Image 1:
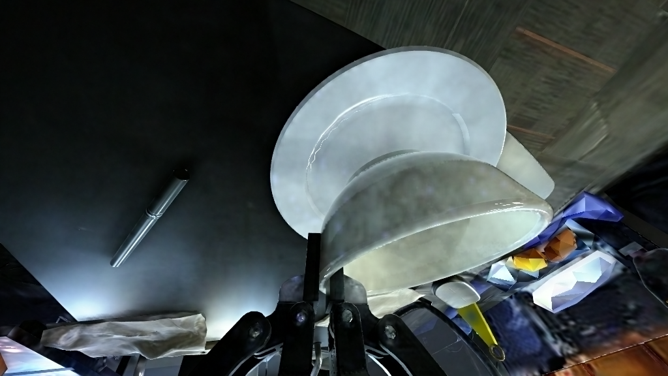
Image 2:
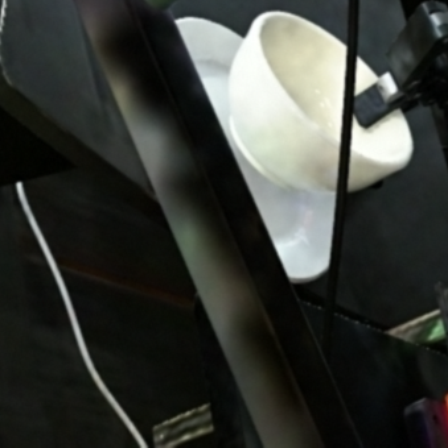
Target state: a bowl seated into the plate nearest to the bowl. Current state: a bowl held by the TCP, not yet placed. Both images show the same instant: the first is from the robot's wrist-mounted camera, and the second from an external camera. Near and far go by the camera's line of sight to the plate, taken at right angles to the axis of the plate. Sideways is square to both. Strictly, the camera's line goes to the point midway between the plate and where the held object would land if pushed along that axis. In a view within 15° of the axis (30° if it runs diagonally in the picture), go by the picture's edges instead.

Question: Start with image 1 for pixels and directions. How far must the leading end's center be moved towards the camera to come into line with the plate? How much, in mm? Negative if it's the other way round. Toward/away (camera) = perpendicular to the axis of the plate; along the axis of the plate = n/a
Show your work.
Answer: Image 1: leading end at [389, 183], plate at [389, 183]
Image 2: leading end at [272, 150], plate at [251, 145]
Let g be the gap along the axis, d the offset away from image 1's camera, and s the offset to the right in image 1
s ≈ 0.0 mm
In image 1 it looks 0.3 mm out along the axis: 0.7 g + 0.71 d = 0.3
In image 2 it looks 9.9 mm out along the axis: 0.87 g - 0.11 d - 0.47 s = 9.9
Solving: g = 10.2 mm, d = -9.6 mm
Answer: -9.6
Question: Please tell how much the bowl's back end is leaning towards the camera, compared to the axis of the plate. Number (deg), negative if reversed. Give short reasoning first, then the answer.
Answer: If it were straight, the bowl would be seen about 45° from end-on
It's seen about 58° from end-on
Its back end leans 58 - 45 = 13° farther from the camera, so its leading end points closer to the camera
Answer: -13
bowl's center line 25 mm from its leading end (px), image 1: [402, 211]
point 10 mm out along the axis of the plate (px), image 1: [394, 191]
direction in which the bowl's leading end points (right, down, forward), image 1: [-0.19, -0.79, 0.58]
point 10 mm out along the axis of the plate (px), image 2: [263, 138]
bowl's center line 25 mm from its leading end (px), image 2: [297, 125]
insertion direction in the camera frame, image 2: [-0.73, 0.44, 0.52]
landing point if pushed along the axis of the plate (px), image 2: [260, 157]
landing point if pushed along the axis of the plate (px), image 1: [385, 176]
